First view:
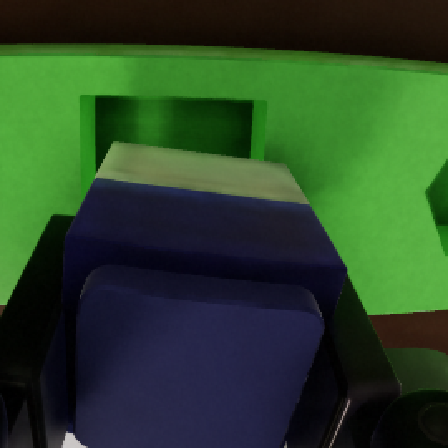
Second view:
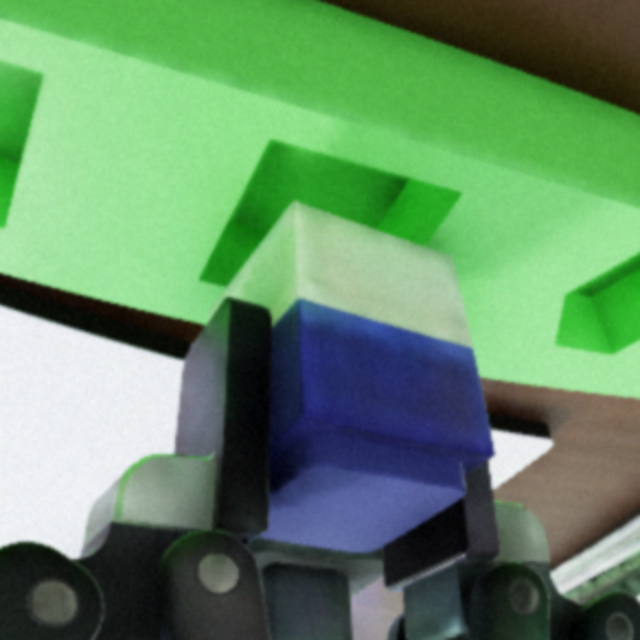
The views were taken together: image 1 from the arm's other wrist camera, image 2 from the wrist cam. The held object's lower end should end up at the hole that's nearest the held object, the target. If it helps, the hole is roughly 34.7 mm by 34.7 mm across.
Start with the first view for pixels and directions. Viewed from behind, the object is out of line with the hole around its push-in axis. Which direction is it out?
Clockwise

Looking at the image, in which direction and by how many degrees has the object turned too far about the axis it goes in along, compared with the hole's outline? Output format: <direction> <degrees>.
clockwise 6

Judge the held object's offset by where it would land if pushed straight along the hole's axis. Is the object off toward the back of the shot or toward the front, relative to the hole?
Toward the back

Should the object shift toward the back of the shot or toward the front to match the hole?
Toward the front

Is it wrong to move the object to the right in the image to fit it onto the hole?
Yes

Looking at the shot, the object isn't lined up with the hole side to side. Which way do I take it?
Left

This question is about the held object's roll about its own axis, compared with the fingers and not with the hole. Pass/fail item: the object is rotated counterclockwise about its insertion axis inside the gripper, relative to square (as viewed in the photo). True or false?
False
